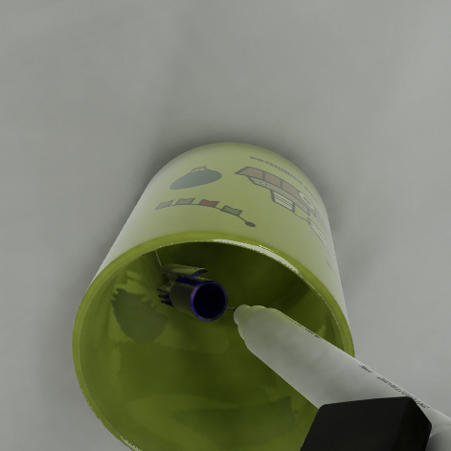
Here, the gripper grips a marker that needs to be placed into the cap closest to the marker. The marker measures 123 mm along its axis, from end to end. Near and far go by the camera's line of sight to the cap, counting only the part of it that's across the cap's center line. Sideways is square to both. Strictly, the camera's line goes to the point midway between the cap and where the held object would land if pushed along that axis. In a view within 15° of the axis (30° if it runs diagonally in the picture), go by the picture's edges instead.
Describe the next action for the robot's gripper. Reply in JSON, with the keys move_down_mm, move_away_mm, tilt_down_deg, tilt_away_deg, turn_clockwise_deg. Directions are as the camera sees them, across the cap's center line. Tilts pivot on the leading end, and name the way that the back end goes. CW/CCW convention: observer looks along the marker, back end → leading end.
{"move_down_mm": 0.0, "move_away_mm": 0.2, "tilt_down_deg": -7, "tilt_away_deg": 5, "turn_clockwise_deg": 0}
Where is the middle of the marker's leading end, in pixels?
(236, 309)
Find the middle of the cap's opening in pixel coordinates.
(209, 301)
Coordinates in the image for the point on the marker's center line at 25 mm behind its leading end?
(262, 329)
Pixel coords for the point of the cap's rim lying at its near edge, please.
(194, 296)
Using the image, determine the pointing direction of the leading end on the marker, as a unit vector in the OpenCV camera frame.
[-0.26, -0.05, 0.96]
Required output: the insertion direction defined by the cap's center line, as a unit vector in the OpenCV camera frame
[-0.38, 0.03, 0.93]
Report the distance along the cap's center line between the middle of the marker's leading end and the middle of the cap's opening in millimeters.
23 mm
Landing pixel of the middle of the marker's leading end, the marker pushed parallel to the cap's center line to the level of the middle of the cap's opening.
(209, 301)
